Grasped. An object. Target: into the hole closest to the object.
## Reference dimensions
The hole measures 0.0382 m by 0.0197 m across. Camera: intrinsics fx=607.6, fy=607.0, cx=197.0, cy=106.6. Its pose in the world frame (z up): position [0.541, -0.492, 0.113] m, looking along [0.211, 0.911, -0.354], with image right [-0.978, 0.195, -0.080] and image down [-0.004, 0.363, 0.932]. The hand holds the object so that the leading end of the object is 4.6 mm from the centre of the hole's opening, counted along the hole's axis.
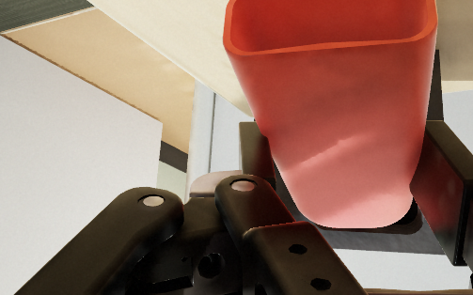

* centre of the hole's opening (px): (366, 204)
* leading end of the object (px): (354, 208)
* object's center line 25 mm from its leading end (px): (350, 178)
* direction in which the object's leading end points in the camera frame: [0.27, 0.52, 0.81]
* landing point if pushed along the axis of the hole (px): (354, 206)
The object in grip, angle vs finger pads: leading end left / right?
right
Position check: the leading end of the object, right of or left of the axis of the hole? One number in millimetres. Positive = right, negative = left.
-4
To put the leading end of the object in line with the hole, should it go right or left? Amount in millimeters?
4 mm right
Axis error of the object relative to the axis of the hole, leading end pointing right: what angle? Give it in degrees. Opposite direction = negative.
6
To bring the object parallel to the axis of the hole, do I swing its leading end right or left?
left
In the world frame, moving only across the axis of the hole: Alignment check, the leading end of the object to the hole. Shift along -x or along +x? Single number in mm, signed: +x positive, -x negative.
-4
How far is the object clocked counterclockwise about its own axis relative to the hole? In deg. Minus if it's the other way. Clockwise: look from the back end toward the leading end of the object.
3
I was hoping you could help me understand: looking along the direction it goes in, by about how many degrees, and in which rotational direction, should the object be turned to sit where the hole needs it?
3° clockwise
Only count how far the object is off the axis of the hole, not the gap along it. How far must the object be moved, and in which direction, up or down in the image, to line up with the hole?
1 mm up
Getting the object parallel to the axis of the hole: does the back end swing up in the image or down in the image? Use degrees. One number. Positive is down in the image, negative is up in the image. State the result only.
33
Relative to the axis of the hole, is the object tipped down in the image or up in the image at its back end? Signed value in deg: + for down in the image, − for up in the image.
-33
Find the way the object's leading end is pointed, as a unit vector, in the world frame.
[-0.10, 0.98, 0.17]
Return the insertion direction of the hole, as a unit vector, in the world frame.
[0.00, 0.92, -0.39]
